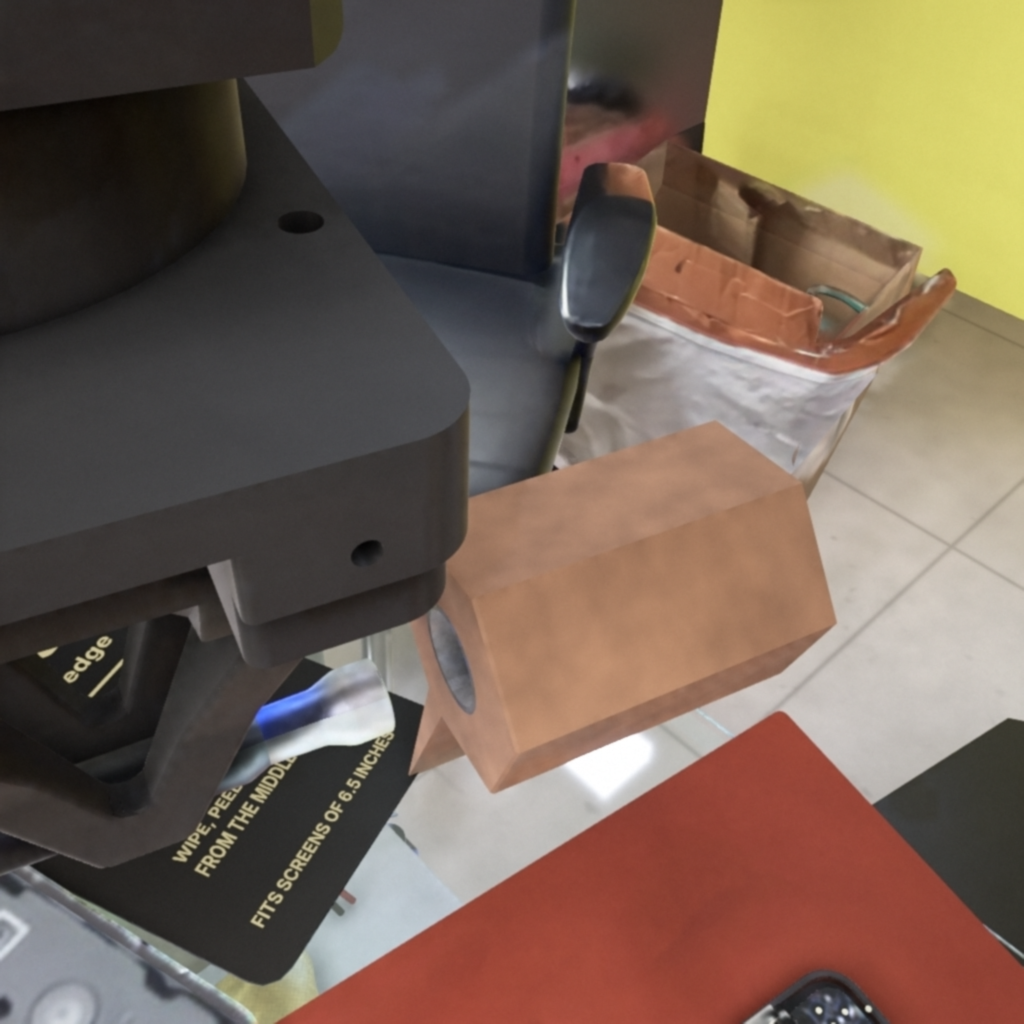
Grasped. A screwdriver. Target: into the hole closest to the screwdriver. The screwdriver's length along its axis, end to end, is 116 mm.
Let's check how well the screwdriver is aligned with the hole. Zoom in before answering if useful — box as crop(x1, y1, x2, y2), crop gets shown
crop(120, 550, 470, 900)
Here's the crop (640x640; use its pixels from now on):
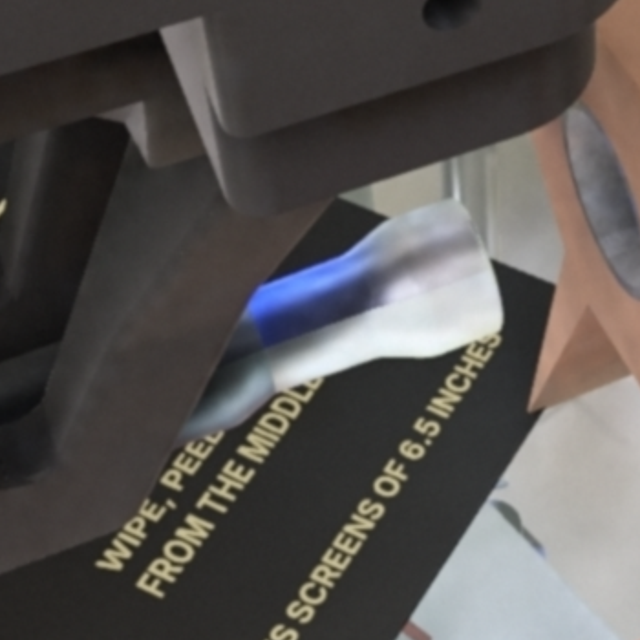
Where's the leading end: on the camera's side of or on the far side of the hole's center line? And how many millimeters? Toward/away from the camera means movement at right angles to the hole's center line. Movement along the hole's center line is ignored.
Far side, 1.1 mm
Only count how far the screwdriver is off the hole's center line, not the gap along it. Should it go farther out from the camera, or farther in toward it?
Farther in toward the camera, 1.1 mm.
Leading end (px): (477, 263)
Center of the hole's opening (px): (604, 197)
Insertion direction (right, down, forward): [0.89, -0.29, 0.34]
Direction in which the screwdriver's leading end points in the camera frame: [0.89, -0.29, 0.34]
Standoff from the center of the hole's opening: 12.4 mm
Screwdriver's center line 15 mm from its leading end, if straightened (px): (312, 324)
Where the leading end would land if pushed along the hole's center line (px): (607, 215)
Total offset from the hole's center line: 1.9 mm
